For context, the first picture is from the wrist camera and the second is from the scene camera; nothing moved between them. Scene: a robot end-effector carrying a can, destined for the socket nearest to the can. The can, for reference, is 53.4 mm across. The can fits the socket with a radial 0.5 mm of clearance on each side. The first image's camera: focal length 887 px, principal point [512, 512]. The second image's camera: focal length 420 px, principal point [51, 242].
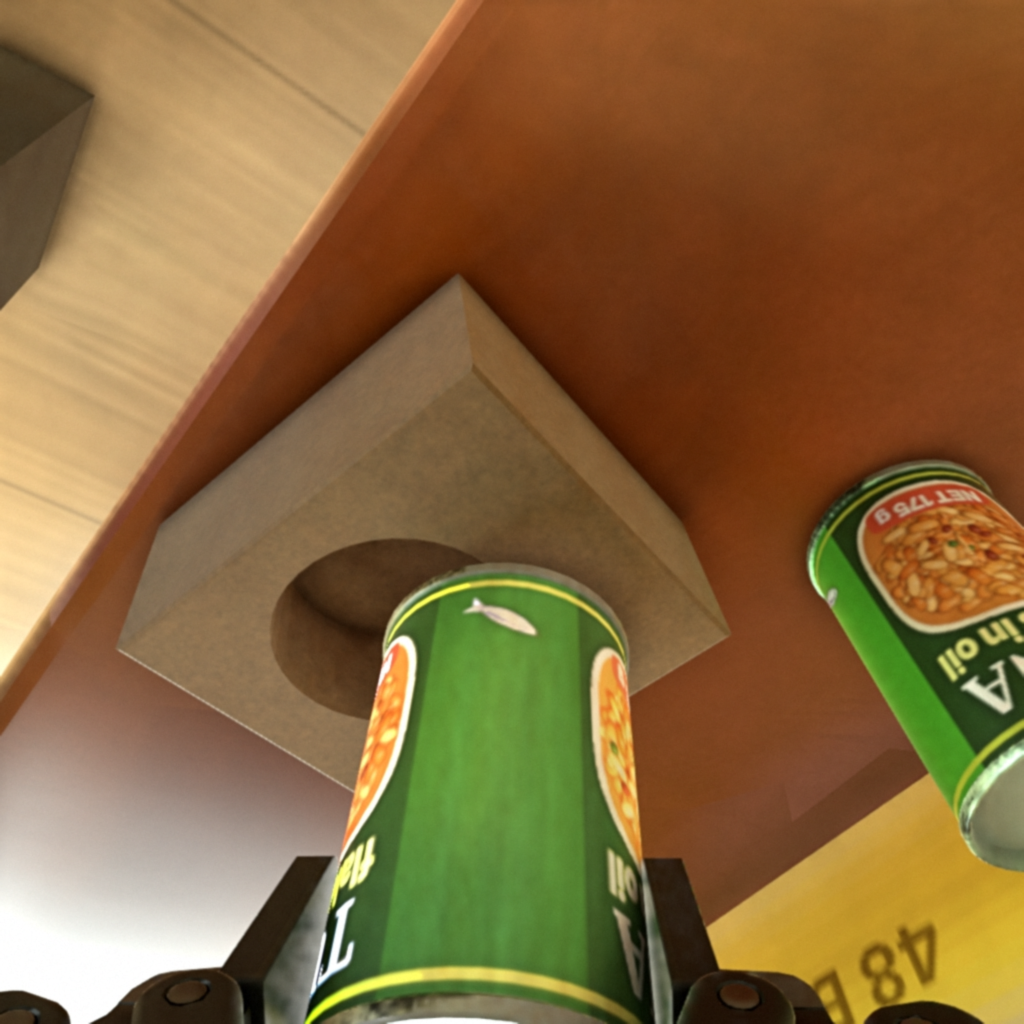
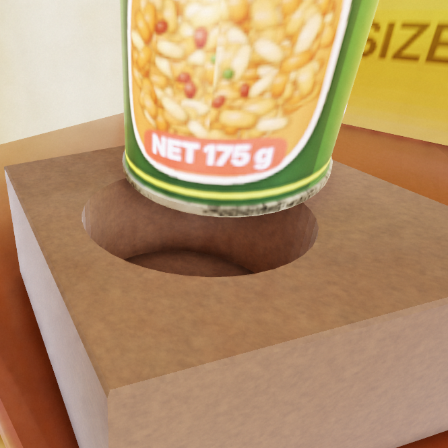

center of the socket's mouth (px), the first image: [397, 637]
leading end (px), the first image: [506, 655]
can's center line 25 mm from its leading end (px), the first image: [500, 746]
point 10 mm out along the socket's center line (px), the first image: [398, 670]
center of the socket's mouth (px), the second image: [191, 211]
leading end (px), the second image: [218, 161]
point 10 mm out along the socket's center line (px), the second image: [195, 174]
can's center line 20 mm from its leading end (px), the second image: [227, 91]
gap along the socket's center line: 4.6 mm
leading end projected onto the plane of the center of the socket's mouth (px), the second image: [217, 176]
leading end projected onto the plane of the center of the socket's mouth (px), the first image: [503, 640]

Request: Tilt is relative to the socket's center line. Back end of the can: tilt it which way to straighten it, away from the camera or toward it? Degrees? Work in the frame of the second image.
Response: Away from the camera, 9°

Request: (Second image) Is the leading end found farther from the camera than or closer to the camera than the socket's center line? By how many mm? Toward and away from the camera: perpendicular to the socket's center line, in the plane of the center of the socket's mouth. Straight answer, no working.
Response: 23.0 mm farther

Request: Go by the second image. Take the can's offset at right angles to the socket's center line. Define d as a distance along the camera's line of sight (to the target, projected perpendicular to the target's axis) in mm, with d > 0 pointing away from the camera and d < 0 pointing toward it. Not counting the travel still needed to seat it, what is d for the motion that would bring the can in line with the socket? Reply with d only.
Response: -23.0
